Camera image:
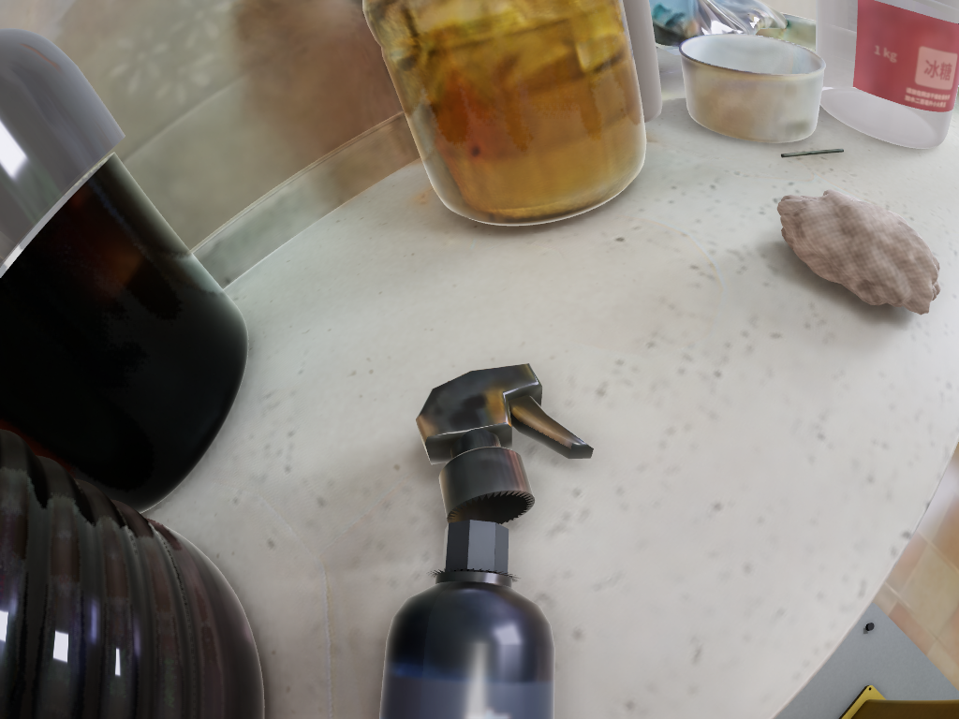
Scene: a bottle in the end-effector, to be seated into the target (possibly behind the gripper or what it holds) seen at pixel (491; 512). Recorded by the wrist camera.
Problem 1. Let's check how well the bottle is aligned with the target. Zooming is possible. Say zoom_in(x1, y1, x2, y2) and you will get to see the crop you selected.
zoom_in(280, 369, 630, 719)
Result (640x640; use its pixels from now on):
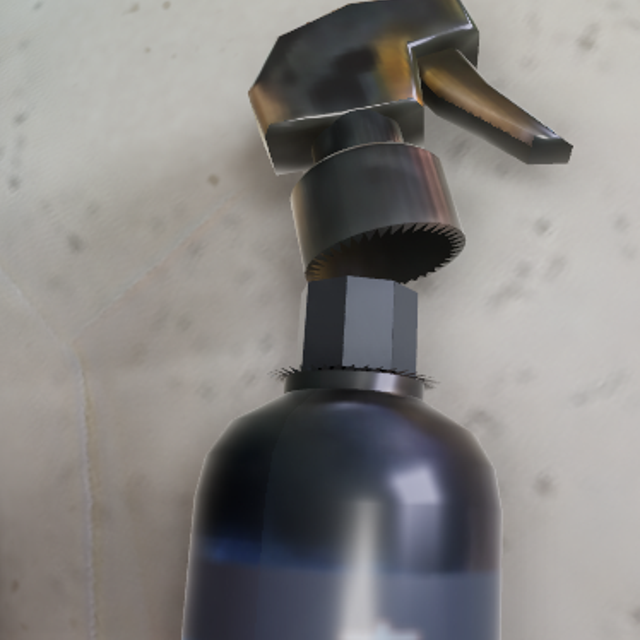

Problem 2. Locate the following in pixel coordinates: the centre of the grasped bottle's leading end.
(358,294)

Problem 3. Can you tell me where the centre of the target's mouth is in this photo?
(386,261)

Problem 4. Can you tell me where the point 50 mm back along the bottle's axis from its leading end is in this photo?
(344,576)

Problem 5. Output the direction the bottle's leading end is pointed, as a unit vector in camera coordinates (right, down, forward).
[0.04, -0.78, 0.62]

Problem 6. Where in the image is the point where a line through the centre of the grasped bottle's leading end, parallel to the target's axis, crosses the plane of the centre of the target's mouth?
(353,268)

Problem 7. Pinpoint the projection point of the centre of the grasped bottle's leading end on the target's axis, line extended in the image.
(392,286)

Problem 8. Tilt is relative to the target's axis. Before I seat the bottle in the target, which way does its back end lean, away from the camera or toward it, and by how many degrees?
Away from the camera, by 3 degrees.

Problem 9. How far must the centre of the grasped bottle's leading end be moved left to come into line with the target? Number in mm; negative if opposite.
-6.1

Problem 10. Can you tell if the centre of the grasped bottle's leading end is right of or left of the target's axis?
Left

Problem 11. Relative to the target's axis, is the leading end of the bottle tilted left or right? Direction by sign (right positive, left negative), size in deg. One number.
+15

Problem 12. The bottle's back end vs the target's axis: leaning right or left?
Left

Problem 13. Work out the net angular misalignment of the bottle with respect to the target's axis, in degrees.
15°
